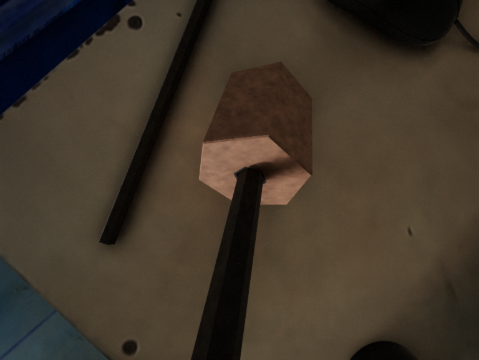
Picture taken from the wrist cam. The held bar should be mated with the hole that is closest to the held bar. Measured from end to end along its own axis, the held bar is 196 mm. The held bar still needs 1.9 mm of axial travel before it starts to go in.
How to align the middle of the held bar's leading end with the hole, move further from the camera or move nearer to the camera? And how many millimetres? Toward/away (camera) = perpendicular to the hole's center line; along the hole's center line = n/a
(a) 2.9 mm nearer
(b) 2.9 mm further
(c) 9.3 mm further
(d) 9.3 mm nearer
b
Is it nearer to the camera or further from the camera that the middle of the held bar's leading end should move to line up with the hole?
Further
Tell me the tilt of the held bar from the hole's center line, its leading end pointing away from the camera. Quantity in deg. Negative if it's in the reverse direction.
10
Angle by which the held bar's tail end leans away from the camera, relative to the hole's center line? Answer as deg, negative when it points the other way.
-10
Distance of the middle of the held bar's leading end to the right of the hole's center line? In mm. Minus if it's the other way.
0.3
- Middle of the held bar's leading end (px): (250, 177)
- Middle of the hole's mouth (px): (250, 177)
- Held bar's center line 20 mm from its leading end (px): (243, 218)
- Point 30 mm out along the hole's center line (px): (235, 249)
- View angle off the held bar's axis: 43°
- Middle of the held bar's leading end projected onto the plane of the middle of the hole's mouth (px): (251, 173)
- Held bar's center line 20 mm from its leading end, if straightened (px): (241, 223)
